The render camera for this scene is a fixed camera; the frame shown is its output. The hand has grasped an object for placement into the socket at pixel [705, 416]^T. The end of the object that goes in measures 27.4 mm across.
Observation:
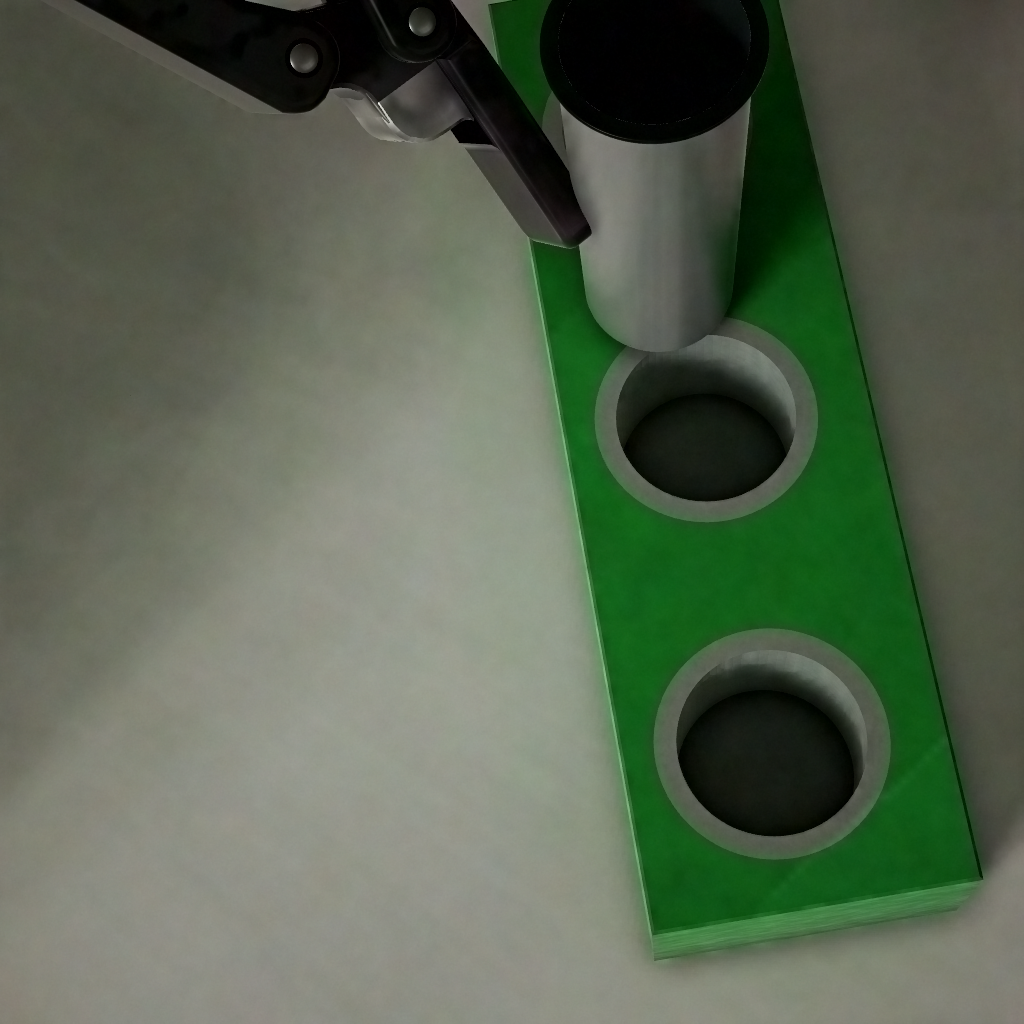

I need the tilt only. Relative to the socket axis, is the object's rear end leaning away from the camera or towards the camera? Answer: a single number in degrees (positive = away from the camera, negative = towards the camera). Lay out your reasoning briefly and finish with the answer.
Lower end at (658, 285)
50 mm back along its center line: (655, 149)
If it were straight, that would be at (655, 148)
The difference has a component of 0.9 px towards the camera
At about 5.63 px/mm, that's 0.9 / 5.63 = 0.2 mm
Its rear end leans asin(0.2 / 50) = 0° that way
Answer: 0

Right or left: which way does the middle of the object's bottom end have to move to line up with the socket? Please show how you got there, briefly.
Lower end at (658, 285), socket at (705, 416)
Gap along the axis ≈ 1.5 mm
Pushed straight in, it lands at (658, 289)
Its miss has a component of 47.3 px left
Scale that way ≈ 5.6 px/mm
Offset = 47.3 / 5.6 = 8.4 mm
Answer: right

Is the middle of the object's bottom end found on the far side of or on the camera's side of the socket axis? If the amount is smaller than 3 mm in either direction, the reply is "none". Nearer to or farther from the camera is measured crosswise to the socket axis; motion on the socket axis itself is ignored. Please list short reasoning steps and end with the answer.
Lower end at (658, 285), socket at (705, 416)
Gap along the axis ≈ 1.5 mm
Pushed straight in, it lands at (658, 289)
Its miss has a component of 127.8 px away from the camera
Scale that way ≈ 5.13 px/mm
Offset = 127.8 / 5.13 = 24.9 mm
Answer: far side
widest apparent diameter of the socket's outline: 180 px
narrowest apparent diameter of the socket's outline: 166 px
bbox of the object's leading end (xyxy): [585, 219, 733, 353]
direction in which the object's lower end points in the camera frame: [0.08, 0.32, 0.94]
